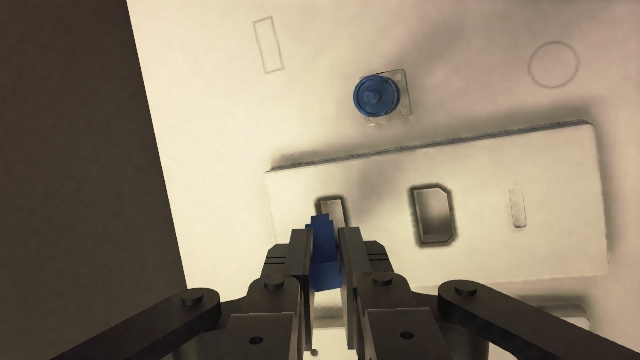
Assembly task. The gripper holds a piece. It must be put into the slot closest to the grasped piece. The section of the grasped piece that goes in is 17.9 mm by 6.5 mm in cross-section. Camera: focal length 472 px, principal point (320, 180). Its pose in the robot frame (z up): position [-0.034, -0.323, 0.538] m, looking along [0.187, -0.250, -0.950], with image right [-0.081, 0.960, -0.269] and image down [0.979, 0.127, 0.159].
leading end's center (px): (325, 236)
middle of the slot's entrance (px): (334, 226)
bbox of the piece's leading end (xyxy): [310, 212, 339, 259]
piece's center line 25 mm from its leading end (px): (326, 274)
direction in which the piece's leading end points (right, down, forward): [0.00, -0.35, 0.94]
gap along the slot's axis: 13.3 mm
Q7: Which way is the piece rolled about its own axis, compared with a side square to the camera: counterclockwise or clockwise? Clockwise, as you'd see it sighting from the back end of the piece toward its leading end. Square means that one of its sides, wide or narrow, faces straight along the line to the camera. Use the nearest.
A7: counterclockwise
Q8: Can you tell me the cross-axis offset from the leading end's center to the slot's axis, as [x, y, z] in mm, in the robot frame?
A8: [-0.3, 0.0, 0.0]
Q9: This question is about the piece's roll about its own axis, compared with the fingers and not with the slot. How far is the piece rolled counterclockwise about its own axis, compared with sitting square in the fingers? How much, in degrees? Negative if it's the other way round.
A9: +11
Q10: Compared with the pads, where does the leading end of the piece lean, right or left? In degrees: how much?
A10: 0 degrees
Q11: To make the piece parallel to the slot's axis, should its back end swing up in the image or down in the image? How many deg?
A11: up, 11 degrees
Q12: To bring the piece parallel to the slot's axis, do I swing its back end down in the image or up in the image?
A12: up
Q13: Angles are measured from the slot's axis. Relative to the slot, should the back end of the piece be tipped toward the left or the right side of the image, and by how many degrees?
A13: Toward the left side, 15 degrees
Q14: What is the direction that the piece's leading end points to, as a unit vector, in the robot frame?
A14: [-0.17, -0.28, -0.94]
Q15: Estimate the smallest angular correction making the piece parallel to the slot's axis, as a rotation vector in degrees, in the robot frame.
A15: [16, -10, 0]
